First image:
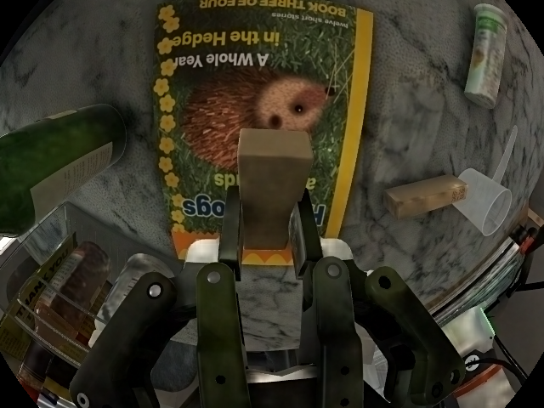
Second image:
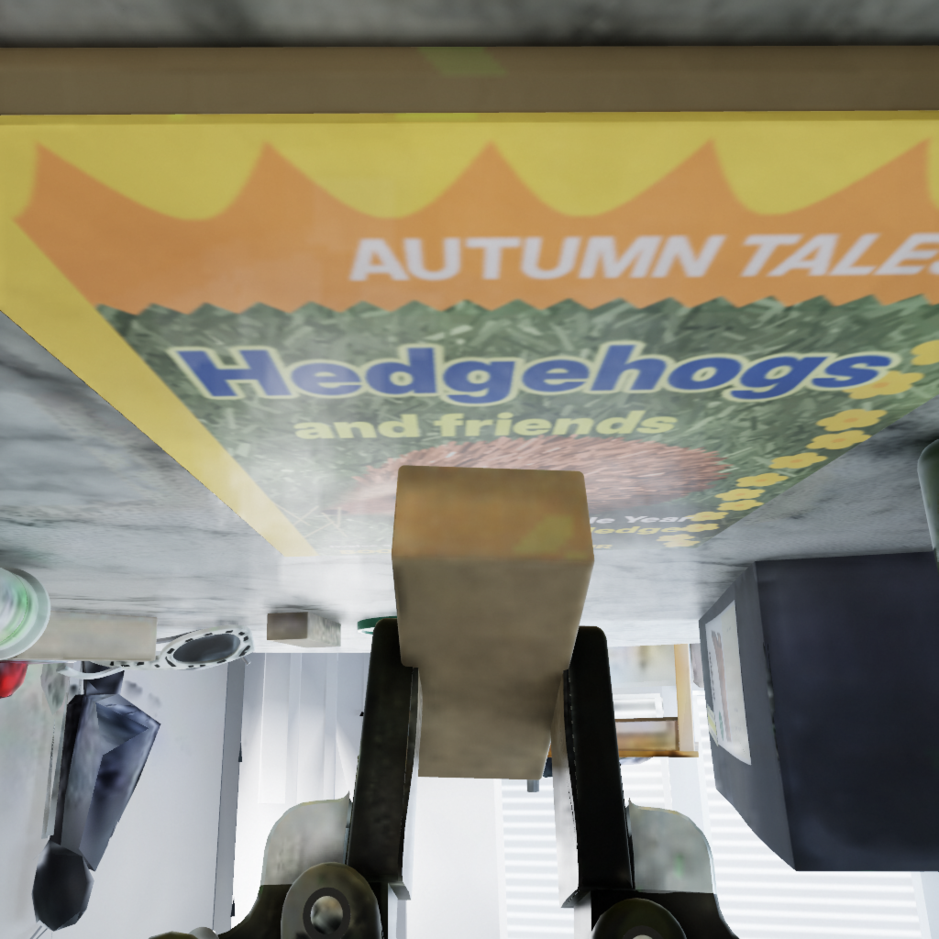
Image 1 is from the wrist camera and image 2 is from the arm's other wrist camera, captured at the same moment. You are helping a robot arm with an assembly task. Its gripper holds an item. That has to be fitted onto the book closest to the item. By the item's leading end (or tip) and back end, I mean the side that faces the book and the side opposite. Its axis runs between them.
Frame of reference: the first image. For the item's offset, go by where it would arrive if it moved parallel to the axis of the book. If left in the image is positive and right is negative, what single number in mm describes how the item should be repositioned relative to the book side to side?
+7.2 mm

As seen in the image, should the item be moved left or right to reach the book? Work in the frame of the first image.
Left

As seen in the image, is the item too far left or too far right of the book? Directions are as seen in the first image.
Too far right

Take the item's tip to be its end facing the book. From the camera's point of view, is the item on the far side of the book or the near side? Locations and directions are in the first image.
The far side

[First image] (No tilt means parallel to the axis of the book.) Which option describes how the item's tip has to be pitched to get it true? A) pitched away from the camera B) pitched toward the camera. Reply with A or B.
A

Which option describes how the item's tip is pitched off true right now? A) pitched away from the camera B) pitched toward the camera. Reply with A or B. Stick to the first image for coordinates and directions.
B

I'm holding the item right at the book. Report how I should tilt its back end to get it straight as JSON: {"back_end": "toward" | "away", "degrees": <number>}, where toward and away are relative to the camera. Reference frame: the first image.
{"back_end": "toward", "degrees": 25}

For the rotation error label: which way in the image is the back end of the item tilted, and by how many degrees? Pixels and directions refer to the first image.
Right, 3°

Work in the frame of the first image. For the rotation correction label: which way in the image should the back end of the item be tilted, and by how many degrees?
Left, 3°

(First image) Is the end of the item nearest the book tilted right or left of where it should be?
left
